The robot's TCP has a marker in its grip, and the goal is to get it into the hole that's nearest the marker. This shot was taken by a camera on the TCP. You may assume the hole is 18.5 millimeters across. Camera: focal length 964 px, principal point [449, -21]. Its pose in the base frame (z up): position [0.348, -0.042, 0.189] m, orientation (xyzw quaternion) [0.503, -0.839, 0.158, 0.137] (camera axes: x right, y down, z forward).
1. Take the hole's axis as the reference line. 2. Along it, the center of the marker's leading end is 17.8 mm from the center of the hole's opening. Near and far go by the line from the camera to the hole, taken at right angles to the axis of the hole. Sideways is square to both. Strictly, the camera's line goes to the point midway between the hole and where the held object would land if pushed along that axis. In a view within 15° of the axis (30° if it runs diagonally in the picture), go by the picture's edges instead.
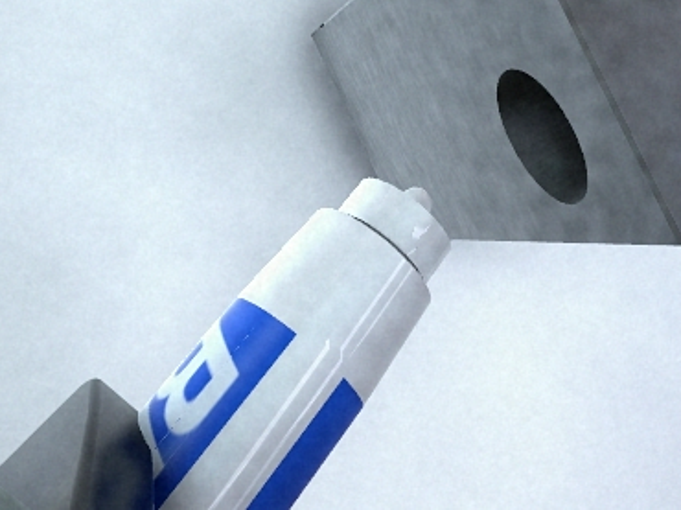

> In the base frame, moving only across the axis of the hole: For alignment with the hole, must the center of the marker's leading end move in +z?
No
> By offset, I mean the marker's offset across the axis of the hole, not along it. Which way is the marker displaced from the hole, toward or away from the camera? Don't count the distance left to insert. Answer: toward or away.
toward
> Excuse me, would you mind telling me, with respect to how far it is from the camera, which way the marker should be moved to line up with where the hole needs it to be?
Farther from the camera
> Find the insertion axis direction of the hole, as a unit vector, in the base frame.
[-0.08, -1.00, 0.00]
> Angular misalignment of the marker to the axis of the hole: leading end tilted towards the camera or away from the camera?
Away
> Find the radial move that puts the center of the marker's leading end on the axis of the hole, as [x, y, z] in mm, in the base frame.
[-1.8, 0.1, -3.8]
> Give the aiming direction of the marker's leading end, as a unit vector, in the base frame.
[0.27, -0.95, -0.15]
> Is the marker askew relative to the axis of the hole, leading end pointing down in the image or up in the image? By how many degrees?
Up, 22°
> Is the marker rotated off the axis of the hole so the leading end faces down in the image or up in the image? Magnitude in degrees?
Up, 22°
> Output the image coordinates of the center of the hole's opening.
[539, 136]
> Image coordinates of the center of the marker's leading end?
[425, 191]
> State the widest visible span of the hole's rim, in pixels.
151 px
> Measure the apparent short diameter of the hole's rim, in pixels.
62 px
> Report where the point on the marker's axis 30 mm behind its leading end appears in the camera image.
[246, 421]
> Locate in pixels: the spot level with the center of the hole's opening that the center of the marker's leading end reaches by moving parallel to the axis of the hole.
[548, 124]
